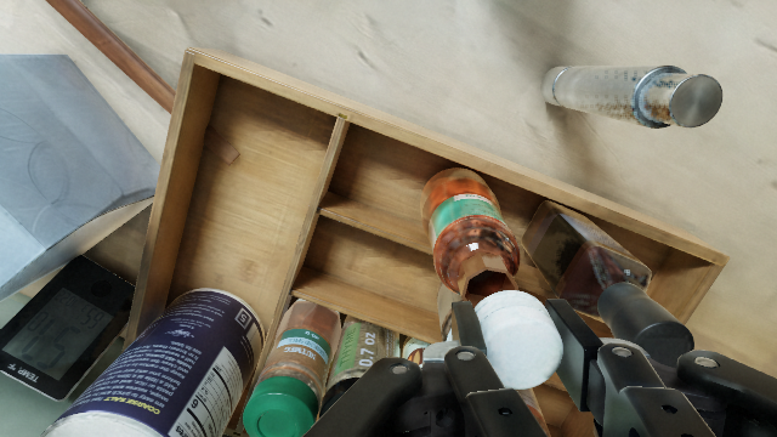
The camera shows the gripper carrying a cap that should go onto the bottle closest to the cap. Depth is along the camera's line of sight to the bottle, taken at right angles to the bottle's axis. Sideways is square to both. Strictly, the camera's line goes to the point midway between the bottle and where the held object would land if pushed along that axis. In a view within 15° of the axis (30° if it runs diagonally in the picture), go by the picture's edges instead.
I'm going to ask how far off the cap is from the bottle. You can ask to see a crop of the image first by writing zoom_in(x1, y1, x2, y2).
zoom_in(440, 220, 600, 380)
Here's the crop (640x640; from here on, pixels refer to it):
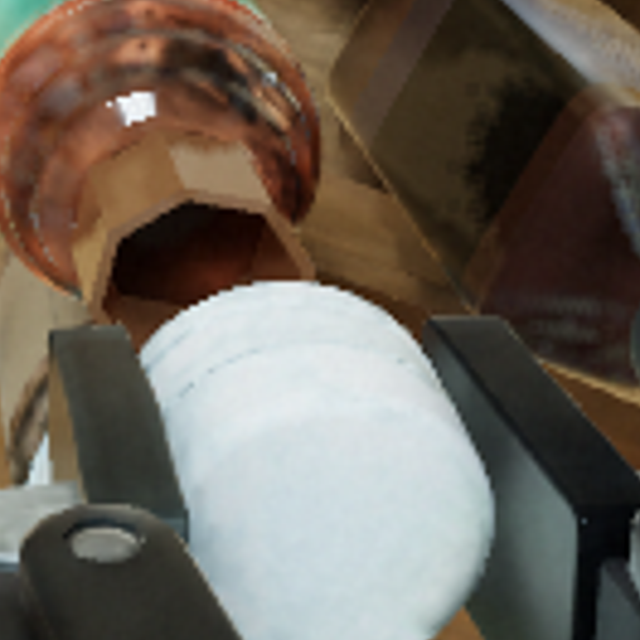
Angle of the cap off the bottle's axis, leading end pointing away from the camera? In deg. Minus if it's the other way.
1
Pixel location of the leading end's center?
(274, 422)
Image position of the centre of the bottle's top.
(200, 290)
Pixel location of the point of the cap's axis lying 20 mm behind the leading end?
(328, 550)
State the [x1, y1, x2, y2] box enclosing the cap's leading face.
[114, 278, 436, 559]
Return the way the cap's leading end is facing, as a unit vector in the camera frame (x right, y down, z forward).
[0.03, -0.30, 0.95]
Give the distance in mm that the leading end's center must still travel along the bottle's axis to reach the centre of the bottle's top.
27.2 mm
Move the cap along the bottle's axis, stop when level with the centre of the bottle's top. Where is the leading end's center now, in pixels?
(218, 284)
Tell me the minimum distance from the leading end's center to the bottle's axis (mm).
2.0 mm
